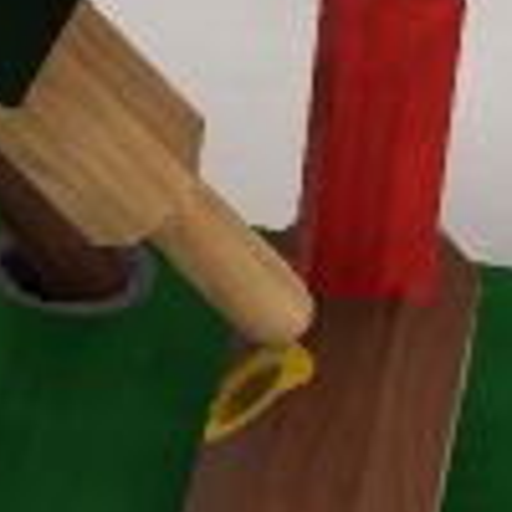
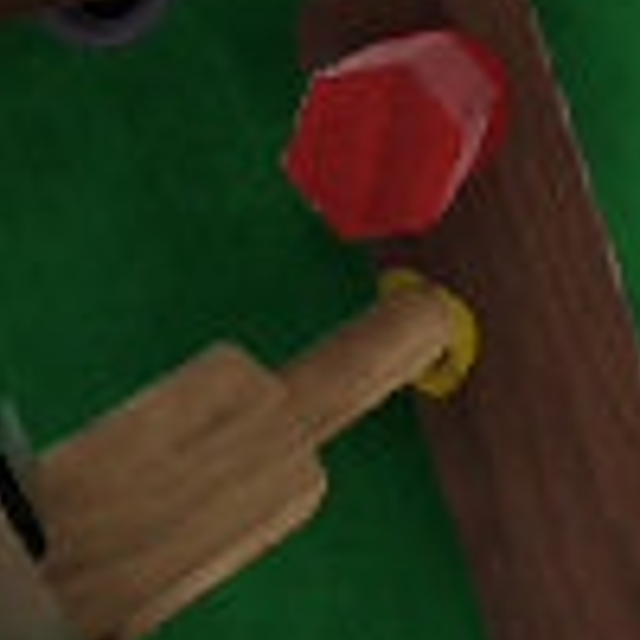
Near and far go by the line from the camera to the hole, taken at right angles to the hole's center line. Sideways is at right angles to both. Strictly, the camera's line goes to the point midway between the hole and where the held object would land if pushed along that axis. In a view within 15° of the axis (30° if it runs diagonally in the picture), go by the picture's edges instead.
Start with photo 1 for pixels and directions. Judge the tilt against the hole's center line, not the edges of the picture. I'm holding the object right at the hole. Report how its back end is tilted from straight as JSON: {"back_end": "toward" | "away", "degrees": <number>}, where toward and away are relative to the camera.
{"back_end": "toward", "degrees": 8}
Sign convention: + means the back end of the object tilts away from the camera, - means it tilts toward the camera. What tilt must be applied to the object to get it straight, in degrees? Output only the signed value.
+8
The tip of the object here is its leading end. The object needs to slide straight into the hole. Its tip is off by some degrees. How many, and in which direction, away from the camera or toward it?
8 degrees, away from the camera.
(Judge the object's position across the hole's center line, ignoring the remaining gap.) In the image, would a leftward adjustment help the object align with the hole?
Yes
